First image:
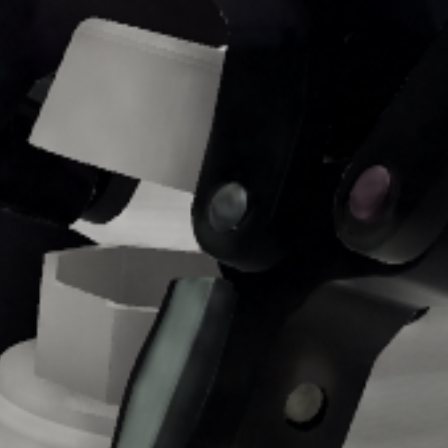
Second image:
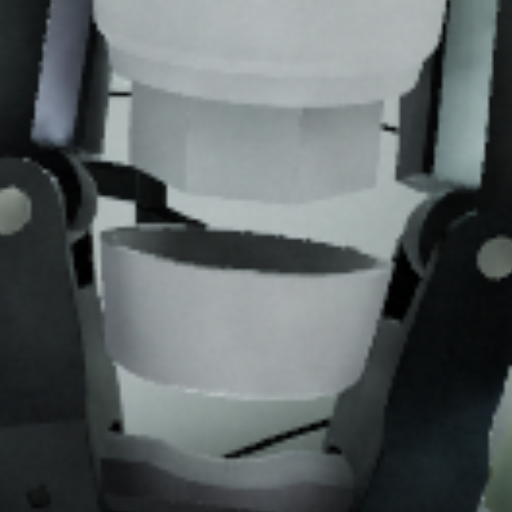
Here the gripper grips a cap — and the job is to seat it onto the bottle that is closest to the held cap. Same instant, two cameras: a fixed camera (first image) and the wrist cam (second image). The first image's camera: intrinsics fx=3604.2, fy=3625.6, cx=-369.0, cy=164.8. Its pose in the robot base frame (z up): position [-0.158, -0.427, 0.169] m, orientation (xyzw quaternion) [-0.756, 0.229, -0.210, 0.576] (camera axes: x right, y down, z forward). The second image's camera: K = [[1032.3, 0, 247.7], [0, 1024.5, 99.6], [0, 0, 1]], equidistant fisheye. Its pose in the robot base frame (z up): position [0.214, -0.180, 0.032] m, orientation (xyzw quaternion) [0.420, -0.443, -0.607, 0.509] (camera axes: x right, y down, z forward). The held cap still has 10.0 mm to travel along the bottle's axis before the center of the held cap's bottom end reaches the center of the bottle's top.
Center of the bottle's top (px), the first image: x=167, y=278
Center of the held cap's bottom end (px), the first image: x=185, y=183
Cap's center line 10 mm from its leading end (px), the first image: x=210, y=90
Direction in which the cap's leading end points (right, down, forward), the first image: [-0.25, 0.96, 0.08]
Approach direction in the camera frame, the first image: [-0.05, 0.97, 0.25]
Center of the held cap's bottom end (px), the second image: x=245, y=248
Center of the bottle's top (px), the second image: x=256, y=160
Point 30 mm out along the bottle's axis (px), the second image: x=241, y=394
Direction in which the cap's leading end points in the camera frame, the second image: [0.10, -1.00, 0.00]
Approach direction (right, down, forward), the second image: [0.06, -0.97, -0.25]
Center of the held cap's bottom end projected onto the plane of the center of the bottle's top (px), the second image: x=251, y=164
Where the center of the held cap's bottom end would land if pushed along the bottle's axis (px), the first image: x=176, y=275
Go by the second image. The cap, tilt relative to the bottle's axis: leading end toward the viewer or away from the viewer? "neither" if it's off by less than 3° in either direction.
Away
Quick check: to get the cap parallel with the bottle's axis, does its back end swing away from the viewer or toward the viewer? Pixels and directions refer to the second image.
Away
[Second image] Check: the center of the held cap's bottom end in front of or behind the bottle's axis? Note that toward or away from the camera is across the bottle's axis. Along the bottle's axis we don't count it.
In front
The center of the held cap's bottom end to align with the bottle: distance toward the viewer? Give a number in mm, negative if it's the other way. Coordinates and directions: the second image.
-2
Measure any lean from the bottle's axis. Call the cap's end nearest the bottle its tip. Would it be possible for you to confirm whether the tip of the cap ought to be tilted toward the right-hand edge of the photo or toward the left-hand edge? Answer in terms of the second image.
It ought to be tilted toward the left-hand edge.
